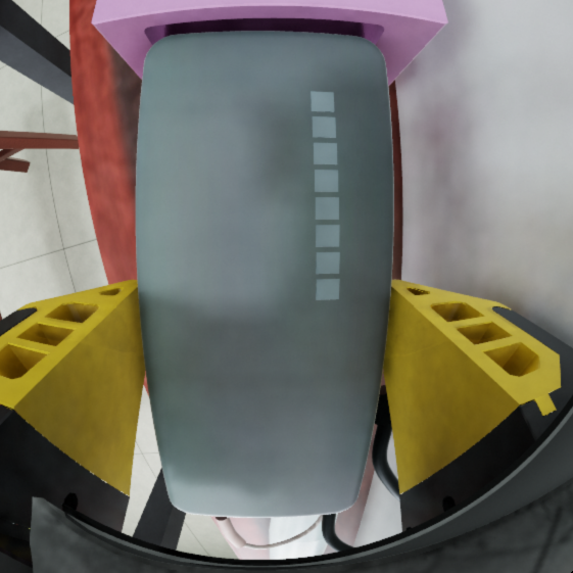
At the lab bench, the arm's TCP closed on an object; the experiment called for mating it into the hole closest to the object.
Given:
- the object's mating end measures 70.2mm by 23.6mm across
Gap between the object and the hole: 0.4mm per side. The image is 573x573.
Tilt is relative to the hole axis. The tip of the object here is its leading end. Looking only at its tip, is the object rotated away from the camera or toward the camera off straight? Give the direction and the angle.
Toward the camera, 2°
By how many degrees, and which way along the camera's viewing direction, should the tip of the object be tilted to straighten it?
2° away from the camera
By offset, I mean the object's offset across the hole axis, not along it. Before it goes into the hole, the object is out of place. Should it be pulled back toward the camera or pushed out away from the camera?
Pulled back
